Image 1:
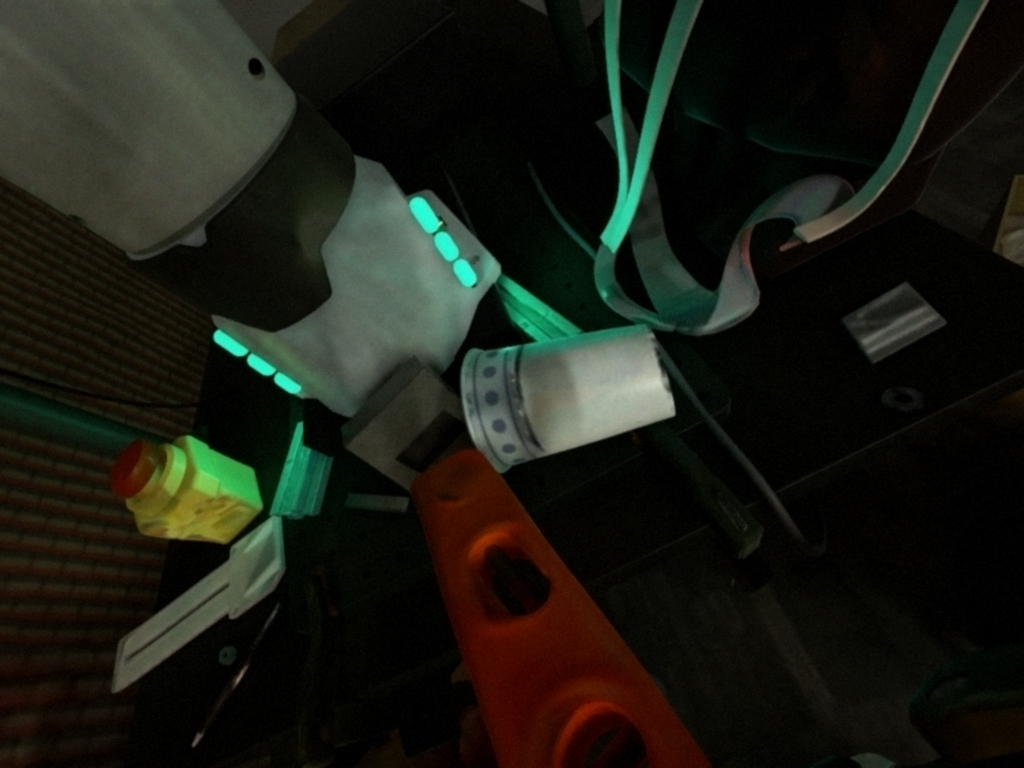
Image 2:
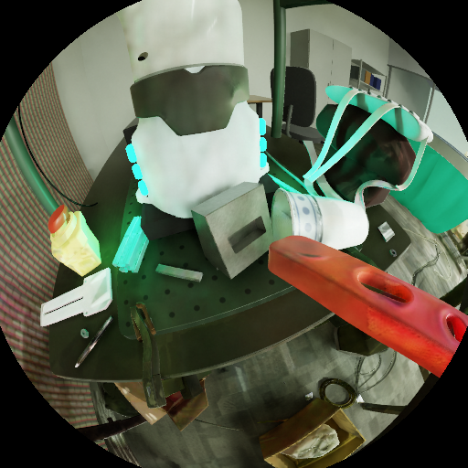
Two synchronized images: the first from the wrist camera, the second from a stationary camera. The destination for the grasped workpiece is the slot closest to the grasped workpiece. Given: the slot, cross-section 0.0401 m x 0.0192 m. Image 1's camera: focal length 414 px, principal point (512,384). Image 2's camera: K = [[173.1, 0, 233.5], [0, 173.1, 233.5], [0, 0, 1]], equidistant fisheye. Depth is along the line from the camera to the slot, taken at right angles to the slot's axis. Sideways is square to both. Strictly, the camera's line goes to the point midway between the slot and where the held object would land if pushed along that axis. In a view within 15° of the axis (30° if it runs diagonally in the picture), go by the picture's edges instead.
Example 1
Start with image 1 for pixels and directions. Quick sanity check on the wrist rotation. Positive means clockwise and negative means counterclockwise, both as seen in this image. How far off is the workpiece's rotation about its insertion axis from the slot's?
19°
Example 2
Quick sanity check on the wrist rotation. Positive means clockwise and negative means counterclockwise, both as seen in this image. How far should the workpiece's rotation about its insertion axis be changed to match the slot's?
-19°
